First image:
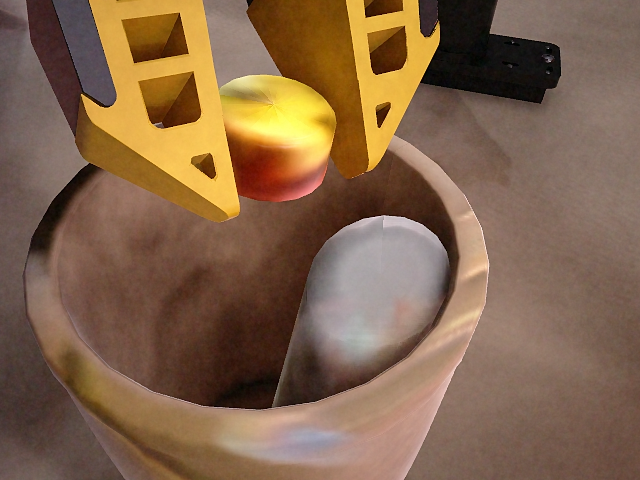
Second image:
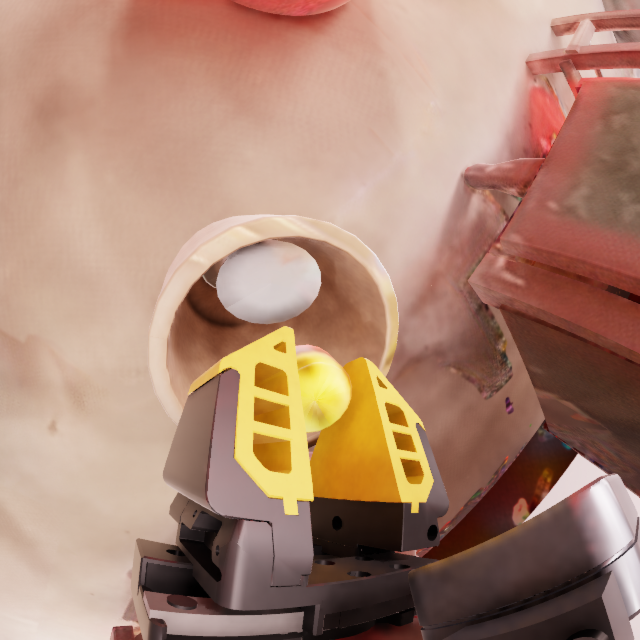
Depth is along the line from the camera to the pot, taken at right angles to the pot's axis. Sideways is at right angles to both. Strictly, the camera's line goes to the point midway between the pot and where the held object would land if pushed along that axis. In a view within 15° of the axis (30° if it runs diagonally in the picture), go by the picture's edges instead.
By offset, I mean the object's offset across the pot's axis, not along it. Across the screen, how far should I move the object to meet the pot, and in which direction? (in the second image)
0.9 mm to the right
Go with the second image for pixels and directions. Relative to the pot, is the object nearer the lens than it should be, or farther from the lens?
Nearer
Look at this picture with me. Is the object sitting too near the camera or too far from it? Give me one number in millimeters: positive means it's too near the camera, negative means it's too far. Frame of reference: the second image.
+2.0 mm
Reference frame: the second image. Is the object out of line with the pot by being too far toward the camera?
Yes
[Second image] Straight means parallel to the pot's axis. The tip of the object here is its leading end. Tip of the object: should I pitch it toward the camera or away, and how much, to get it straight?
Toward, 8°
